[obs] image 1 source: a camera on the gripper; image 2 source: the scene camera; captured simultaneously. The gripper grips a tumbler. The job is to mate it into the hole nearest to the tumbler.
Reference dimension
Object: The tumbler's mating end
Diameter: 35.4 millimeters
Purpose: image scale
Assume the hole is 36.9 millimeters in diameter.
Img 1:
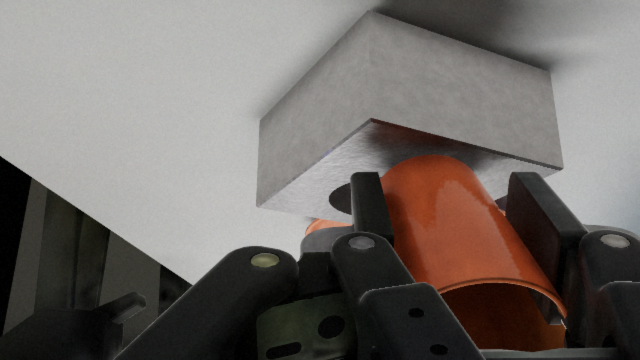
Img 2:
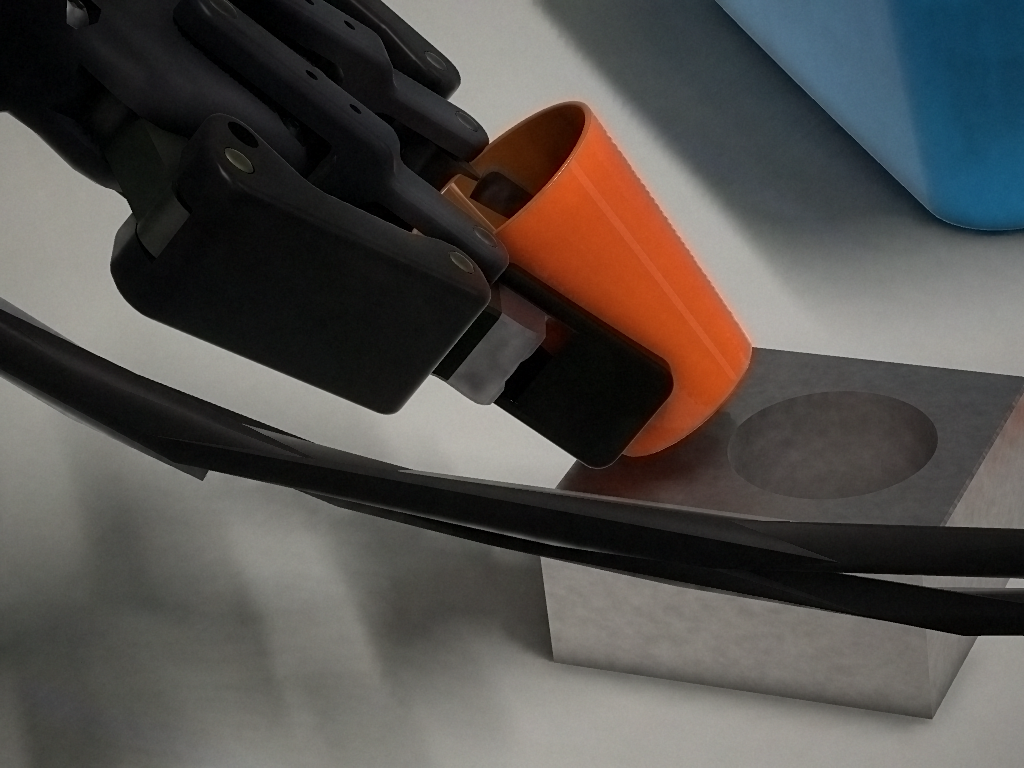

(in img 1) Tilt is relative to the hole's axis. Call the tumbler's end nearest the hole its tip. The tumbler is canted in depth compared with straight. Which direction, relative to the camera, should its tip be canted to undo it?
Toward the camera
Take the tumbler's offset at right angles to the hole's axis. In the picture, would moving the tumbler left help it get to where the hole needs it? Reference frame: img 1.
Yes
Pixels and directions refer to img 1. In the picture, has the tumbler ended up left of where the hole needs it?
No
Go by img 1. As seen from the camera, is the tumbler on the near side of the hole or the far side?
near
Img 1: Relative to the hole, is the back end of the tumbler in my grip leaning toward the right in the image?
Yes
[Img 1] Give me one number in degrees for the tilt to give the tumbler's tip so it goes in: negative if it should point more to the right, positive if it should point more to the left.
-9°
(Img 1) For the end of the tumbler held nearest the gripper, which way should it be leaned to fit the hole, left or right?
left
